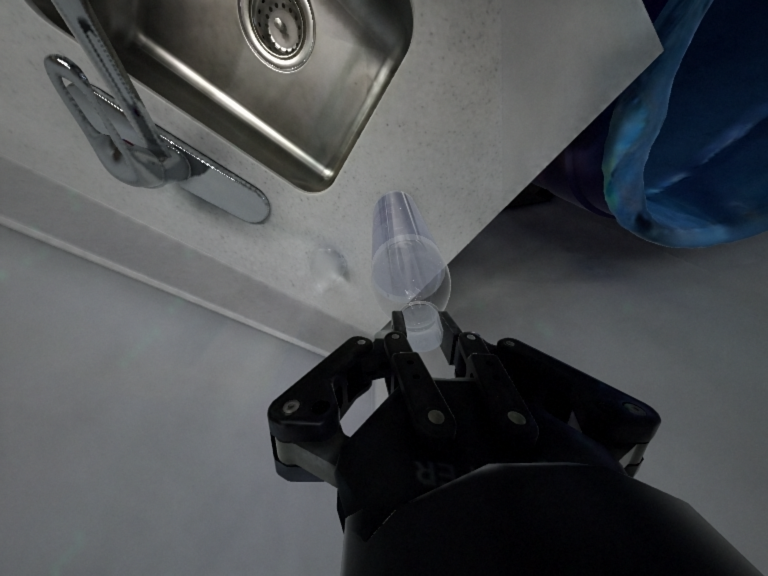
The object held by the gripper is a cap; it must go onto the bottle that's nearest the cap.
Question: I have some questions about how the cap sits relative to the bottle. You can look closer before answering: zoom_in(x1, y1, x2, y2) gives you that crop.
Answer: zoom_in(360, 280, 460, 380)
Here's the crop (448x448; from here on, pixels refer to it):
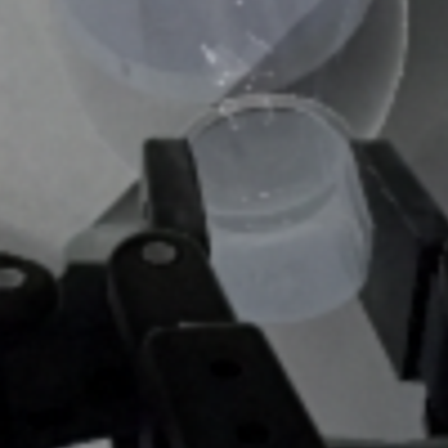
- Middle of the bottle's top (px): (262, 179)
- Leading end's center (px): (264, 179)
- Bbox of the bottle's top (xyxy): [162, 102, 361, 249]
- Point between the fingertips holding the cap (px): (260, 186)
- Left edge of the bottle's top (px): (164, 199)
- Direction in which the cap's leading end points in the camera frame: [-0.01, -0.59, 0.81]
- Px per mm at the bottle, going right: 6.1
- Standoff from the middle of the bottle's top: 1.9 mm
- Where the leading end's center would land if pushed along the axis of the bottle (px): (262, 171)
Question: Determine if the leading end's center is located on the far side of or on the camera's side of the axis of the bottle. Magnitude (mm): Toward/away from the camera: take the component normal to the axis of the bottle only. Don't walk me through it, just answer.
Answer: Camera's side, 1.7 mm
